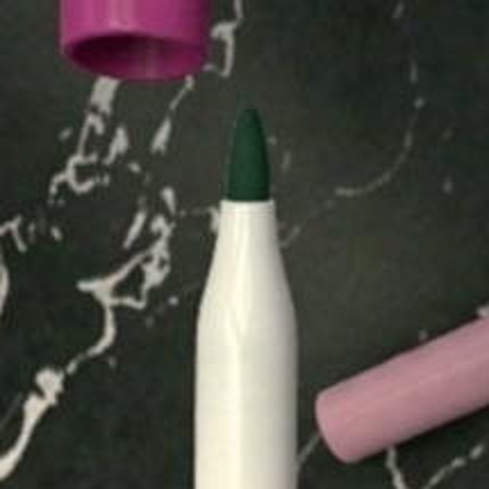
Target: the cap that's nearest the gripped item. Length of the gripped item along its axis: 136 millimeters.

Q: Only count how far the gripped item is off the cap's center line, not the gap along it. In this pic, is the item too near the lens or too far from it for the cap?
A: Too far
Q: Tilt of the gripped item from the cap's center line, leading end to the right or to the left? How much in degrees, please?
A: Left, 1°
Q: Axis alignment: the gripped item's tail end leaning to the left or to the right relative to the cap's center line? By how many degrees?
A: Right, 1°
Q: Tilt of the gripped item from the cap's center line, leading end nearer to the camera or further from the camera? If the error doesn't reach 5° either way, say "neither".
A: Nearer
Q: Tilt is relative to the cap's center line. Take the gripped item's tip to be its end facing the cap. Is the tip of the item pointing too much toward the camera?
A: Yes
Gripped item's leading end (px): (248, 106)
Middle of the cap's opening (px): (135, 57)
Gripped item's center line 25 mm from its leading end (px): (246, 431)
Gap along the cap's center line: 2.1 mm
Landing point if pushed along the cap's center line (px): (249, 77)
